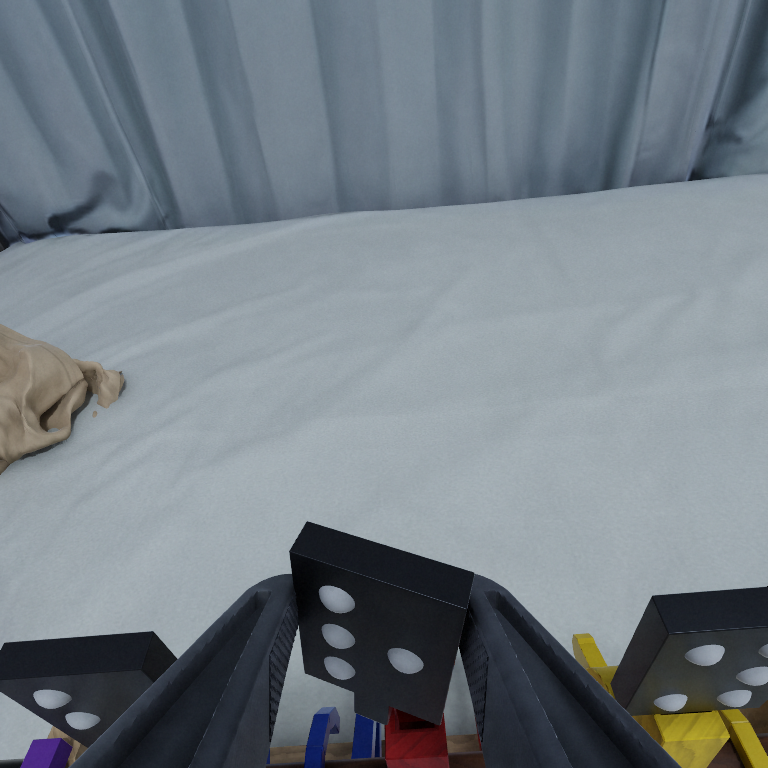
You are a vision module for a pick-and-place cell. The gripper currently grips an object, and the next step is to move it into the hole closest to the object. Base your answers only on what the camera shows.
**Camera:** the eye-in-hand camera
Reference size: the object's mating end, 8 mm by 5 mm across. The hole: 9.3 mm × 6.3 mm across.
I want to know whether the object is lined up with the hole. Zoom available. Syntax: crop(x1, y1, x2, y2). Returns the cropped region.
crop(290, 568, 490, 768)
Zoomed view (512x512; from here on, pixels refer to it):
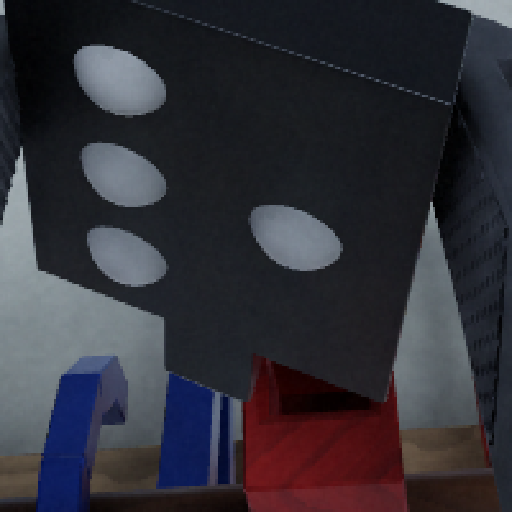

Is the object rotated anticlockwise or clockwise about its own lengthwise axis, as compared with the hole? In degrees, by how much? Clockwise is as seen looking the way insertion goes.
Clockwise, 20 deg

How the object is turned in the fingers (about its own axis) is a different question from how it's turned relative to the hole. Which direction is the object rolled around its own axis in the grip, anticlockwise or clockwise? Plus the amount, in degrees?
Clockwise, 19 deg

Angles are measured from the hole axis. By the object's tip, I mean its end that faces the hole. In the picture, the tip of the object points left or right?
left

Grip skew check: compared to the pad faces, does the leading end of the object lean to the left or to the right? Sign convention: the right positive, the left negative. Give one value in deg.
0

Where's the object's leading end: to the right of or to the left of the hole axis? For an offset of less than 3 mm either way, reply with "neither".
Left

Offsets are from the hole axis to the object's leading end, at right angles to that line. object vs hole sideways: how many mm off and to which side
8.9 mm, left
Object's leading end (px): (215, 371)
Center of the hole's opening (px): (316, 369)
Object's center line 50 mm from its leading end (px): (229, 46)
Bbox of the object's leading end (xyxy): [170, 334, 259, 410]
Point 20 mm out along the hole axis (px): (298, 269)
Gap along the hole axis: 4.2 mm
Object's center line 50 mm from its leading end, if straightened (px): (122, 60)
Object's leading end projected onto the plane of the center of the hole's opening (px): (220, 390)
